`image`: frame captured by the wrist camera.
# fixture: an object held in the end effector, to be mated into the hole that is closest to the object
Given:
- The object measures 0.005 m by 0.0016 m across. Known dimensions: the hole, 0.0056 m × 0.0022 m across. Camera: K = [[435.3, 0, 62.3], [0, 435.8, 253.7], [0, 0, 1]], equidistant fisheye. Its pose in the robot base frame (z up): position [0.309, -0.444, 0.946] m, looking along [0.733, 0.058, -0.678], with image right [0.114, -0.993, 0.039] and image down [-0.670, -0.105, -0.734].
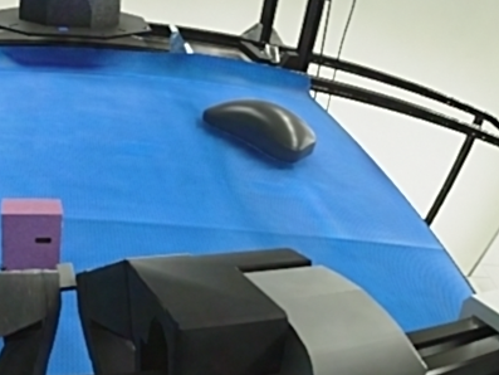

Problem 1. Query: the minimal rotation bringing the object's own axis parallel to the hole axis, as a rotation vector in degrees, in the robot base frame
[0, -1, 0]
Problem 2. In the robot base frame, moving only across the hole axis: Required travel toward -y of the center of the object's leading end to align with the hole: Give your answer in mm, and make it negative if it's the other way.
-5.1
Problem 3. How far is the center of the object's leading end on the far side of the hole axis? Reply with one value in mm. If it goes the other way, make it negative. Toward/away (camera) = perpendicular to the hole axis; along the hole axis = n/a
-2.9
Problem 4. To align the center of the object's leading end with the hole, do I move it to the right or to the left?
Left
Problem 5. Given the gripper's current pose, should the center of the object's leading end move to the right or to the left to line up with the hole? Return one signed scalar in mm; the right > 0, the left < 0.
-5.7
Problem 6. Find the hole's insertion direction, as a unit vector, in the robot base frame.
[0.96, 0.19, -0.23]
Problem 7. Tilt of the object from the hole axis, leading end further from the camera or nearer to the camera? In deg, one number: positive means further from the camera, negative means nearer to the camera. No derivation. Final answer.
1
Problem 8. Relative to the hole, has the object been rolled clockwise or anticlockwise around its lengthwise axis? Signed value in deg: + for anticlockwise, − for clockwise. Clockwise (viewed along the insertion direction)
8
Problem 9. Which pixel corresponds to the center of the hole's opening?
(43, 240)
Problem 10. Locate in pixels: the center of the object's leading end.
(63, 265)
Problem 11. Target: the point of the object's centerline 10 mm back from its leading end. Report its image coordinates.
(67, 282)
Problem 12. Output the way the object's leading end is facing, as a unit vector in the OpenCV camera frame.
[-0.09, -0.47, 0.87]
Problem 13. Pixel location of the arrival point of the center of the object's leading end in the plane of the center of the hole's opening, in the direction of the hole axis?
(58, 231)
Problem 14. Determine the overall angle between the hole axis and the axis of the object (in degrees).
1°
